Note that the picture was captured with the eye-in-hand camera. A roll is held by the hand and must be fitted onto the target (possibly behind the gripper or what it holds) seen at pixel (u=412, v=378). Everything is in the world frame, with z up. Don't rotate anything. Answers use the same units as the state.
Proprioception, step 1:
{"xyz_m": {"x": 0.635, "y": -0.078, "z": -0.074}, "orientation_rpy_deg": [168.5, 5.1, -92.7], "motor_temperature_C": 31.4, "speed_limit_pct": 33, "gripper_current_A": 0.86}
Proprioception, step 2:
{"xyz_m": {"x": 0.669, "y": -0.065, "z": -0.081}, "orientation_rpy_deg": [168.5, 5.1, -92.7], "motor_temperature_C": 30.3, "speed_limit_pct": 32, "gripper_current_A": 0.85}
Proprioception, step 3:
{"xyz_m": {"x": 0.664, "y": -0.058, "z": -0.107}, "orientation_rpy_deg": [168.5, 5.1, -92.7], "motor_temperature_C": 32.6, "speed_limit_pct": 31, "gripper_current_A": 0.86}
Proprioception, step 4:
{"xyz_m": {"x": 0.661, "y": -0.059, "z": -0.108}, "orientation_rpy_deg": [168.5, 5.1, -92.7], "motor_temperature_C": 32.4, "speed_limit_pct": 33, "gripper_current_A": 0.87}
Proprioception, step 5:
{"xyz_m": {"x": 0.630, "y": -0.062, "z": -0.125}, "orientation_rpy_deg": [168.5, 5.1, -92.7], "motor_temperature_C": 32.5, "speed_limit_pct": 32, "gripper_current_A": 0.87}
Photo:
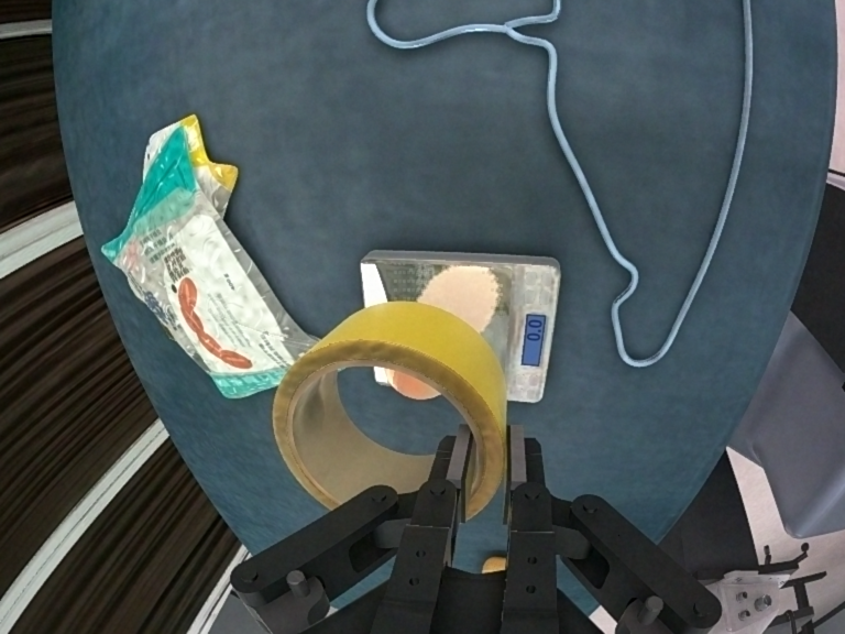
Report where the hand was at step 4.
{"x": 0.661, "y": -0.059, "z": -0.108}
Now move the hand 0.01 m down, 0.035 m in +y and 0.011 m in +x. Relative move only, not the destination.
{"x": 0.011, "y": 0.035, "z": -0.010}
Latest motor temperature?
32.5 C
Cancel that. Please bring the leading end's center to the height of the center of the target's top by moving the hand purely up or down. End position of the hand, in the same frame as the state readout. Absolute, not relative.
{"x": 0.630, "y": -0.062, "z": -0.140}
